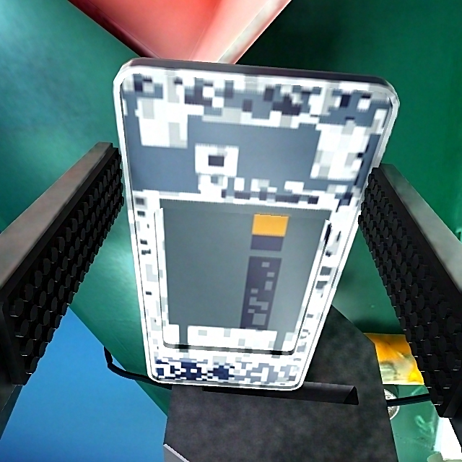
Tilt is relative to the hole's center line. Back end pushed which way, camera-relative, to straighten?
Toward the camera.
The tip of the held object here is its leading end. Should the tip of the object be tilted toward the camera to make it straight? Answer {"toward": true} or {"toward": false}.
{"toward": false}
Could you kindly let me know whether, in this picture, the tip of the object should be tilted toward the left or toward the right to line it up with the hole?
The tip should be tilted toward the left.
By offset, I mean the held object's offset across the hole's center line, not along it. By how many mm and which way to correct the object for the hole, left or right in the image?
29.0 mm right
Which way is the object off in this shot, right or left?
It's off to the left.
